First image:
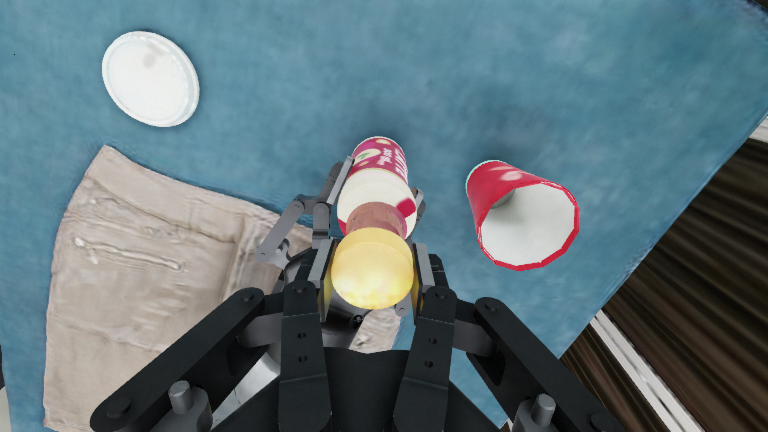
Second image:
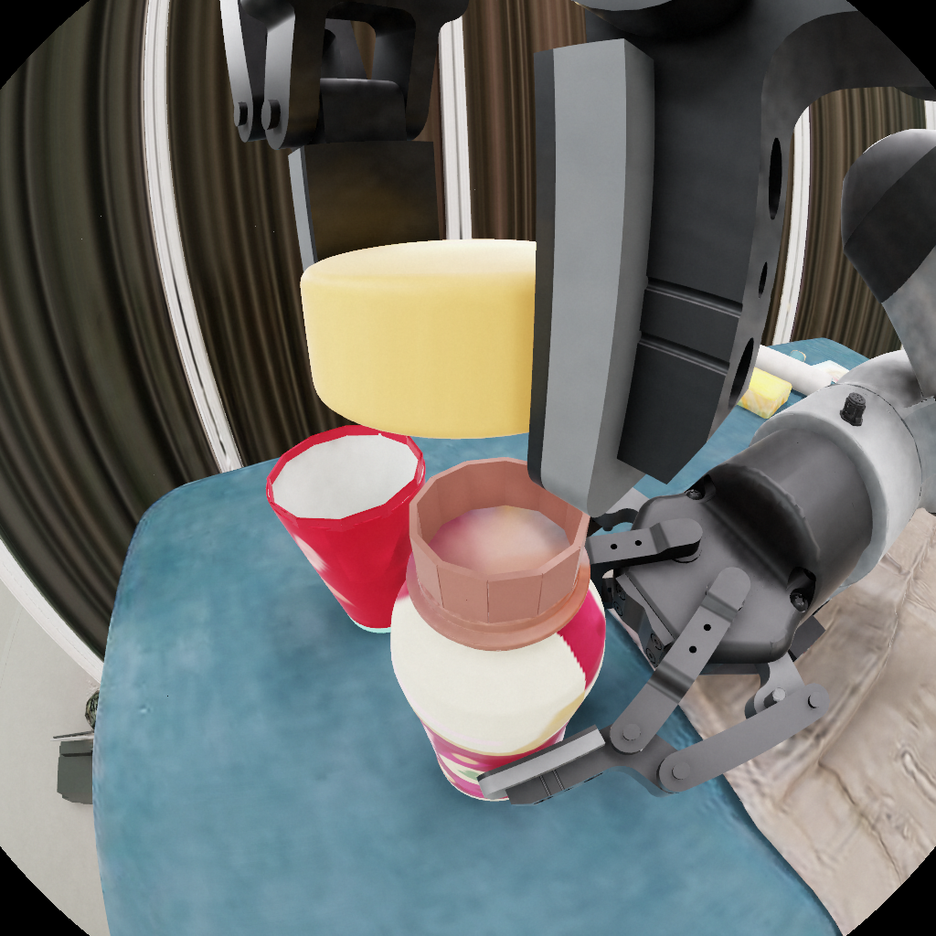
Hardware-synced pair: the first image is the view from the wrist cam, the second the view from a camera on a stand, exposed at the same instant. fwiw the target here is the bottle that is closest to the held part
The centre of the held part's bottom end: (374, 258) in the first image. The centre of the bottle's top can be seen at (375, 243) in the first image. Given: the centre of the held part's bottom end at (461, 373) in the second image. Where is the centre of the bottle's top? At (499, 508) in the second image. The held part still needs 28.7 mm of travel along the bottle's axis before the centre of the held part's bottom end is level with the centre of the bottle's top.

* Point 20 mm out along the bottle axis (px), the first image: (374, 261)
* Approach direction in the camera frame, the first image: [0.00, -0.43, 0.90]
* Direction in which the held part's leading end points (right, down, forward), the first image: [0.01, -0.47, 0.88]
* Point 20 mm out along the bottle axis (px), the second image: (499, 410)
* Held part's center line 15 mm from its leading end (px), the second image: (460, 259)
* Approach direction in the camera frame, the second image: [0.04, 0.80, 0.59]
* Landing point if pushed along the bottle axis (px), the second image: (469, 529)
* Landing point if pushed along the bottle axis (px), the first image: (375, 231)
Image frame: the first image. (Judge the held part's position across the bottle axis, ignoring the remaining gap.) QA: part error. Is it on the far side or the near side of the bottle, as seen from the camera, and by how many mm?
Near side, 7.6 mm
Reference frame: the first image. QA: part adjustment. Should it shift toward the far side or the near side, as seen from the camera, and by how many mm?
Far side, 7.6 mm
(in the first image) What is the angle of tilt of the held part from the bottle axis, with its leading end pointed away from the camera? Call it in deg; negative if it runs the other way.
-3
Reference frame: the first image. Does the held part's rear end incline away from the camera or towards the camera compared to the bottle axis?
Away
